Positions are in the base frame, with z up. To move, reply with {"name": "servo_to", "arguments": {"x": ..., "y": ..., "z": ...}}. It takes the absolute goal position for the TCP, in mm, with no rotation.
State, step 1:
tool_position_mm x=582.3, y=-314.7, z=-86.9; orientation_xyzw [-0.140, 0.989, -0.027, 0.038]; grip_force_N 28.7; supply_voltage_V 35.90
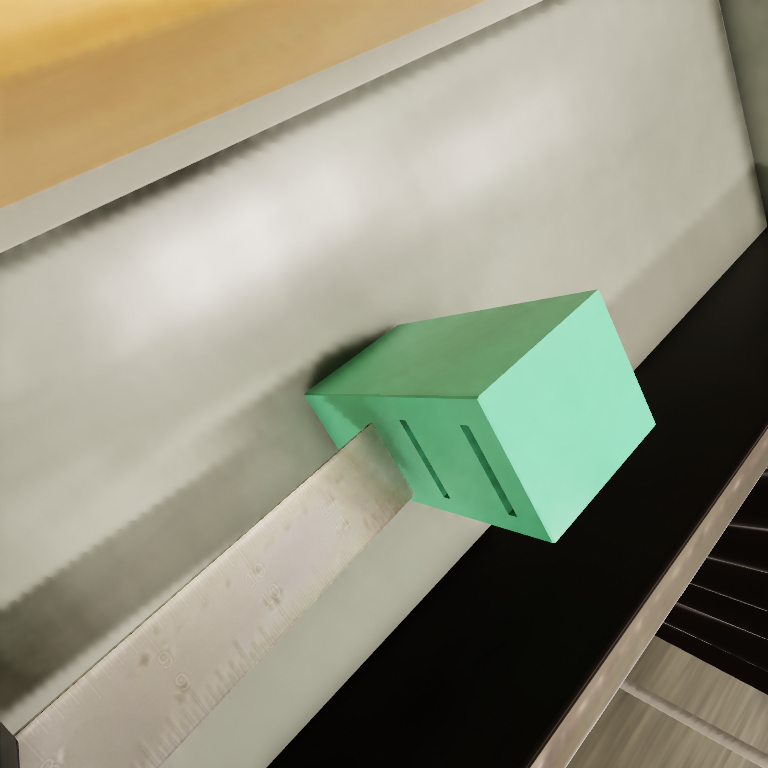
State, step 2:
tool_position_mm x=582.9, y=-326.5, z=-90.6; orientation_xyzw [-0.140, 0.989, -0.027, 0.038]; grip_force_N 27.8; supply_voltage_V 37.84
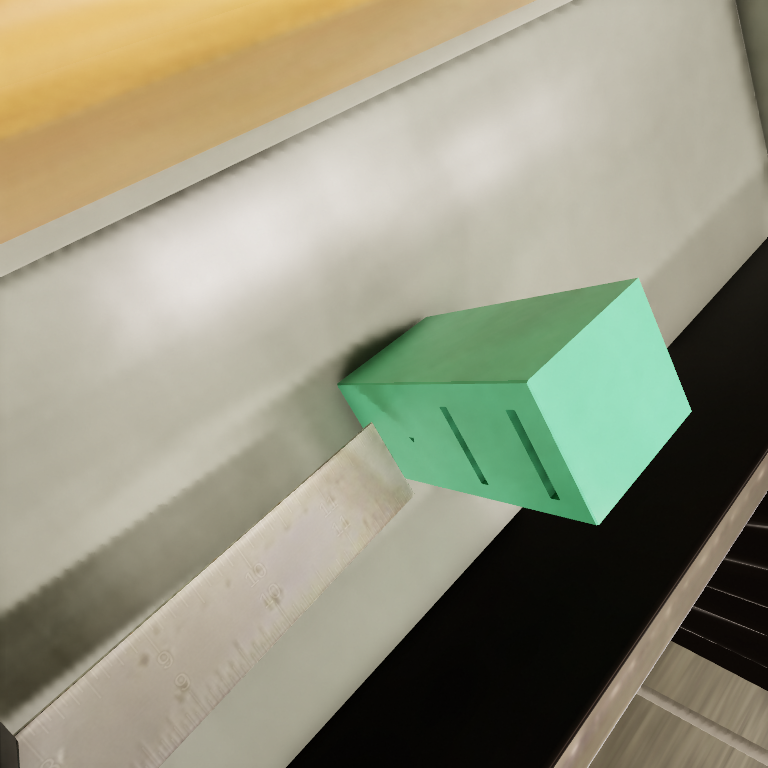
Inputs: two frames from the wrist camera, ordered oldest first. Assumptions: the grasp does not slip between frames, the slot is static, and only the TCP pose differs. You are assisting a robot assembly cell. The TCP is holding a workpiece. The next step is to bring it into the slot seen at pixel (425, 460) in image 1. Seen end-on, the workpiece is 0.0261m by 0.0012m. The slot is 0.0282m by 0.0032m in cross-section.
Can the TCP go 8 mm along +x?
{"name": "servo_to", "arguments": {"x": 590.9, "y": -326.5, "z": -90.6}}
